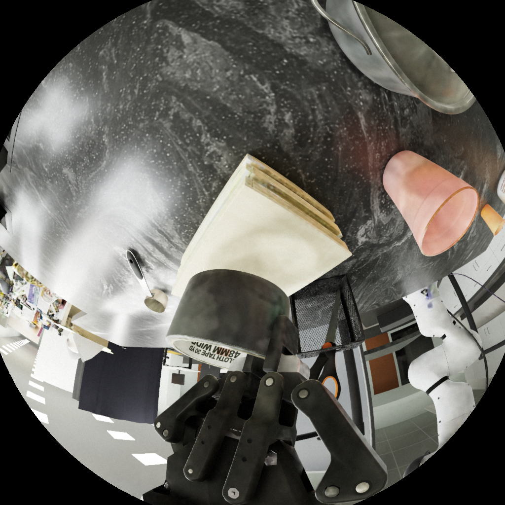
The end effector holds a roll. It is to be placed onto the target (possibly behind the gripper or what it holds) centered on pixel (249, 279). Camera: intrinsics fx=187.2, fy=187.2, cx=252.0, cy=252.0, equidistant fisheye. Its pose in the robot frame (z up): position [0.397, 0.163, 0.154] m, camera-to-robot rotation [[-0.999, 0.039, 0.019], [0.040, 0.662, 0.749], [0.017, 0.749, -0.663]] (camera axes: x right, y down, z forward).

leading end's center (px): [237, 302]
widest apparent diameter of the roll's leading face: 105 px
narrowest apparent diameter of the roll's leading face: 52 px
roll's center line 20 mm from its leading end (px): [231, 324]
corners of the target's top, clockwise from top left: [245, 182], [352, 254], [251, 317], [170, 294]
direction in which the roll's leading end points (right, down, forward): [0.16, -0.69, 0.70]
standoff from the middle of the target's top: 26 mm
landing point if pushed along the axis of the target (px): [237, 277]
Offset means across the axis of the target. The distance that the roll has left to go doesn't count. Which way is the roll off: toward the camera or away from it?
Toward the camera, 3 mm.
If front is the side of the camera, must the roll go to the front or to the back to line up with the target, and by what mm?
To the back, 3 mm.
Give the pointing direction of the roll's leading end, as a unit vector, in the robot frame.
[-0.18, 0.08, -0.98]
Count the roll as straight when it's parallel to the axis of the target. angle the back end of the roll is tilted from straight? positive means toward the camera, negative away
+4°
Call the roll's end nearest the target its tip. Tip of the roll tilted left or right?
Right
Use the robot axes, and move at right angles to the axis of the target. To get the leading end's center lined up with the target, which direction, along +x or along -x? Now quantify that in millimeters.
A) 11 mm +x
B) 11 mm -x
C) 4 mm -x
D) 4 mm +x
B
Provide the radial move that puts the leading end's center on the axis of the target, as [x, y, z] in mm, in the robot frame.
[-10.6, 4.4, 0.0]
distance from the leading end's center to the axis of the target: 11 mm
